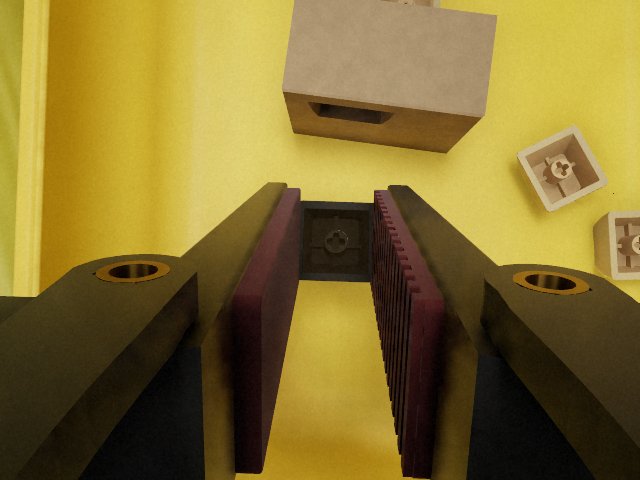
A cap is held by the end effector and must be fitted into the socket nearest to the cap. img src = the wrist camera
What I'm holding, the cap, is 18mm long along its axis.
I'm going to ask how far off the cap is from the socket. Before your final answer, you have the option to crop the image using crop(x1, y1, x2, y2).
crop(200, 70, 490, 360)
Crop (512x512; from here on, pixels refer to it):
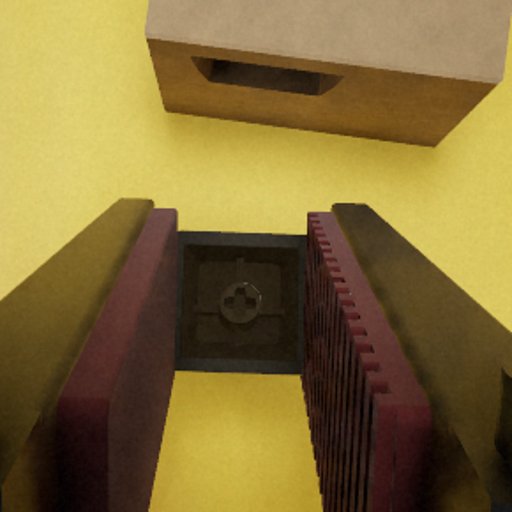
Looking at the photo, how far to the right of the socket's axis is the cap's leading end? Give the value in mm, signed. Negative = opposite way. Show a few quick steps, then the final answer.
Leading end at (241, 241), socket at (265, 77)
Gap along the axis ≈ 21.9 mm
Pushed straight in, it lands at (263, 78)
Its miss has a component of 1.9 px left
Scale that way ≈ 7.57 px/mm
Offset = 1.9 / 7.57 = 0.3 mm
Answer: -0.3
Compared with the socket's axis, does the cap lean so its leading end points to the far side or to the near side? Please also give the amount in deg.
far side, 11 degrees
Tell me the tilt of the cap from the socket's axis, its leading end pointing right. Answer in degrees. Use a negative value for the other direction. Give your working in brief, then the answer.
Leading end at (241, 241)
10 mm back along its center line: (239, 315)
If it were straight, that would be at (230, 316)
The difference has a component of 7.9 px right
At about 7.71 px/mm, that's 7.9 / 7.71 = 1.0 mm
Its back end leans asin(1.0 / 10) = 6° that way, so its leading end points left
Answer: -6
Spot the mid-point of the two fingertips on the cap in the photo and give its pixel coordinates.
(239, 297)
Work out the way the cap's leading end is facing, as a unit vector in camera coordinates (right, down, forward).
[0.03, -0.97, 0.24]
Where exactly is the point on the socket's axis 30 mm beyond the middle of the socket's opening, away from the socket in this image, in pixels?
(234, 302)
